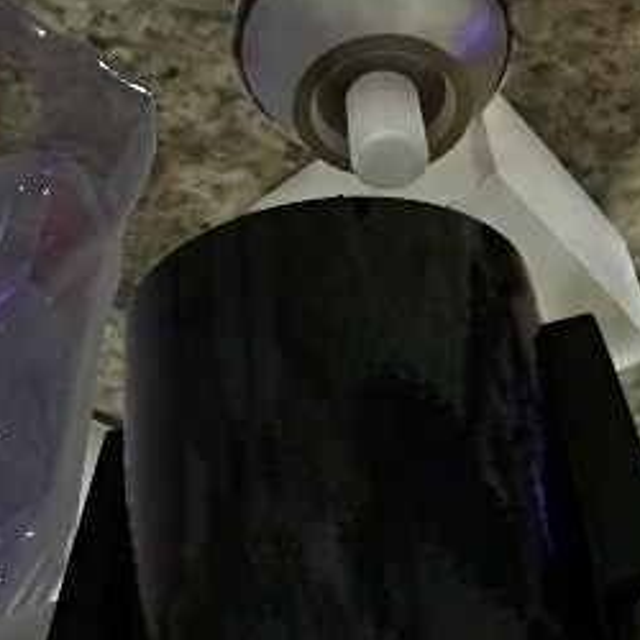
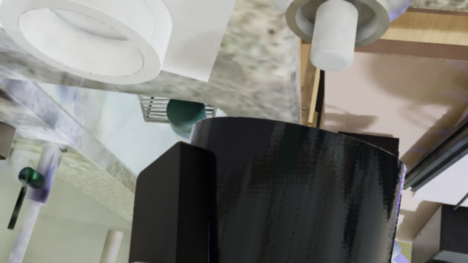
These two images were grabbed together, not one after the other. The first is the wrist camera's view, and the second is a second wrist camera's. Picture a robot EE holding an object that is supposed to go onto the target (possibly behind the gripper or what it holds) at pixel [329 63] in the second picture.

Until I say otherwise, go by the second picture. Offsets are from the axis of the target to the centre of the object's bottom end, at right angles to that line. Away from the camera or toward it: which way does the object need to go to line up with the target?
away

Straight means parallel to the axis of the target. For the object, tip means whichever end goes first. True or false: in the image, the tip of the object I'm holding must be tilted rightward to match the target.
False

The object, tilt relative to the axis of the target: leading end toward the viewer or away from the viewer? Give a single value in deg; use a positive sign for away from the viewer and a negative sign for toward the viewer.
-8

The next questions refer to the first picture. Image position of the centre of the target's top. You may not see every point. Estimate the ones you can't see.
(390, 166)

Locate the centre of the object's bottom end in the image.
(329, 329)

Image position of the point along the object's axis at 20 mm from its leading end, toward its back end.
(350, 476)

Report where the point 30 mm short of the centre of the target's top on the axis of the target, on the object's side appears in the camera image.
(407, 322)

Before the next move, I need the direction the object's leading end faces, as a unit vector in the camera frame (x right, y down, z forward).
[-0.12, -0.88, 0.45]

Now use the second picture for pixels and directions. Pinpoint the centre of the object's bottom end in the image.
(295, 150)

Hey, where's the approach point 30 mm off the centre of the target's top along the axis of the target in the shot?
(315, 162)

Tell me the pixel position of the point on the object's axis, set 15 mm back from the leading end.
(283, 210)

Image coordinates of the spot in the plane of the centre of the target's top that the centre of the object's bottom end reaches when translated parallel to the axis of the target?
(312, 45)

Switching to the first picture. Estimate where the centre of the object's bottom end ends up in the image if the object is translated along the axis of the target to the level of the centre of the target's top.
(324, 168)

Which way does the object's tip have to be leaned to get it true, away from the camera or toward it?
Away

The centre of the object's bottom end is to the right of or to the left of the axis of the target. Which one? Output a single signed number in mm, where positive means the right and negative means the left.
-10
